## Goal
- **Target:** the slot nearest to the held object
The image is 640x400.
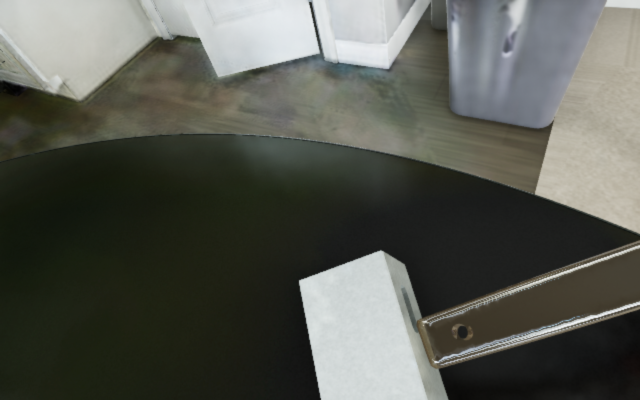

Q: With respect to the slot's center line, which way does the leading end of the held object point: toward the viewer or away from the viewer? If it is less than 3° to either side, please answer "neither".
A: Away

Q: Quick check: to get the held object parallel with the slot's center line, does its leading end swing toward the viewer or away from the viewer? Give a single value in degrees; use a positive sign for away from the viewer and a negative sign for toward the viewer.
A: -7

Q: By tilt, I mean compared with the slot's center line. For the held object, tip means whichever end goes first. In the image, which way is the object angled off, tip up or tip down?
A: Tip down

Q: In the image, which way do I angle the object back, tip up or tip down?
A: Tip up

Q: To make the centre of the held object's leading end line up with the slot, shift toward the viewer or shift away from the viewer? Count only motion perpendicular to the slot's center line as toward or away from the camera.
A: Away

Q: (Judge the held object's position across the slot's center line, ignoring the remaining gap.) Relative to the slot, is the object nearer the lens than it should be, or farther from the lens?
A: Nearer
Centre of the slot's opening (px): (409, 308)
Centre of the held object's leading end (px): (424, 344)
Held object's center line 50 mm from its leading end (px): (587, 289)
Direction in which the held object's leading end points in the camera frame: [-0.78, 0.46, 0.43]
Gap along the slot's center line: 1.9 mm
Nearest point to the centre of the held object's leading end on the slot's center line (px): (414, 306)
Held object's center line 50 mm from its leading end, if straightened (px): (591, 300)
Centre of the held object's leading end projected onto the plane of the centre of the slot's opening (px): (418, 346)
